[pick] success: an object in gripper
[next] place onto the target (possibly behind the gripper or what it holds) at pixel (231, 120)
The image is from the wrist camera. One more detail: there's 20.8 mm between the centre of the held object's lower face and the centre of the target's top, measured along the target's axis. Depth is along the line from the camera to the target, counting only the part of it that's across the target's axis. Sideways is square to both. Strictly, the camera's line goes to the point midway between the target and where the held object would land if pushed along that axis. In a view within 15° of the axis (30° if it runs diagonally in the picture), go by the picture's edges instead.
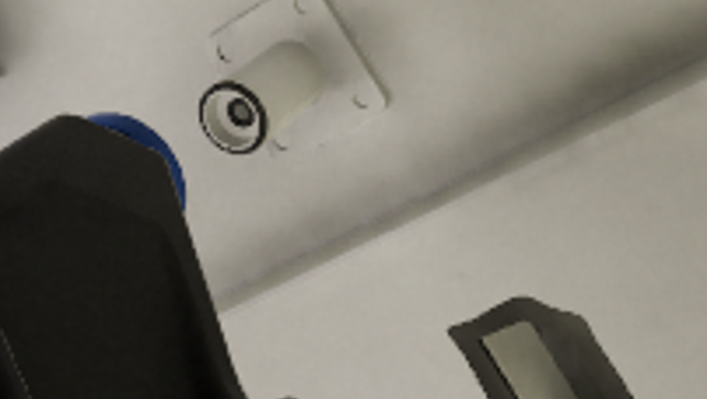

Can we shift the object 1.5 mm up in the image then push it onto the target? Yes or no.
No. That move goes the wrong way. Swing the object's back end 5° away from the camera, pivoting on its leading end. Move the object 1.5 mm down in the image. Then guide it straight on.
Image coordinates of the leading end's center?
x=121, y=182
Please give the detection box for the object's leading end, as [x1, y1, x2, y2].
[56, 110, 188, 251]
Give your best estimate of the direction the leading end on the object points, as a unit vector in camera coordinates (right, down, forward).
[0.40, -0.31, 0.86]
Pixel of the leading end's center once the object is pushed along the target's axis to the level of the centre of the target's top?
x=223, y=108
